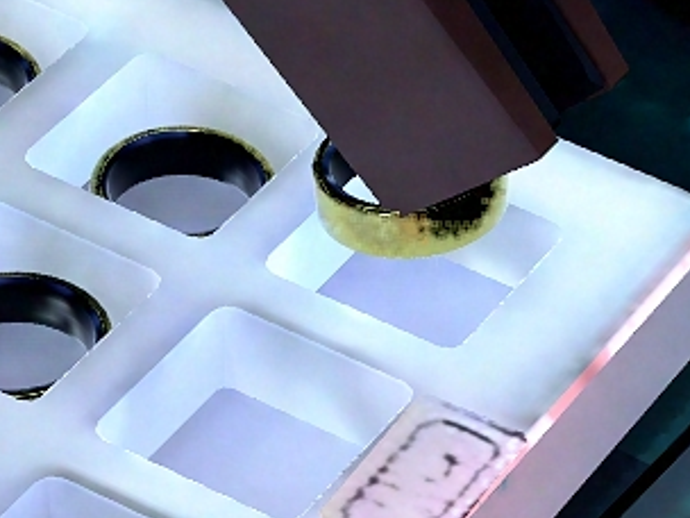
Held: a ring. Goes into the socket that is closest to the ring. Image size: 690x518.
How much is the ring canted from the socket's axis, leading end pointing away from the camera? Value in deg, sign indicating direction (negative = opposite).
-4

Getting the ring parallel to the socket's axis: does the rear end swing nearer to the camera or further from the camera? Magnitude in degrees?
4 degrees nearer

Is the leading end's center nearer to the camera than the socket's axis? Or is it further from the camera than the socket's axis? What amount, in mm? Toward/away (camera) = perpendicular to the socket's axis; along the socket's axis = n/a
0.5 mm nearer

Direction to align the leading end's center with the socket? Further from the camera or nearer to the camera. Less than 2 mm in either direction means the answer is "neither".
neither

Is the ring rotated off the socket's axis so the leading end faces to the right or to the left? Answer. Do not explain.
right

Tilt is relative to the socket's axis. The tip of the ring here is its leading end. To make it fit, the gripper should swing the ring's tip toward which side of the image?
Left

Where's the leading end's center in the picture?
(413, 205)

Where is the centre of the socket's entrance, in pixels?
(416, 248)

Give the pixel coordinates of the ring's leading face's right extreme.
(509, 201)

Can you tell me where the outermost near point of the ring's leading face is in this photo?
(408, 262)

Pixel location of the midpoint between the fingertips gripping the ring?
(506, 139)

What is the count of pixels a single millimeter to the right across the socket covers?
8.2

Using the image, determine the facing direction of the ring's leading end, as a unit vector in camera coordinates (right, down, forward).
[0.04, 0.81, 0.58]

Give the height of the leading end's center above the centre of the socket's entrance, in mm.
7.1

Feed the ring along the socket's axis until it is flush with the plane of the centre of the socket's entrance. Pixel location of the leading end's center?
(410, 250)
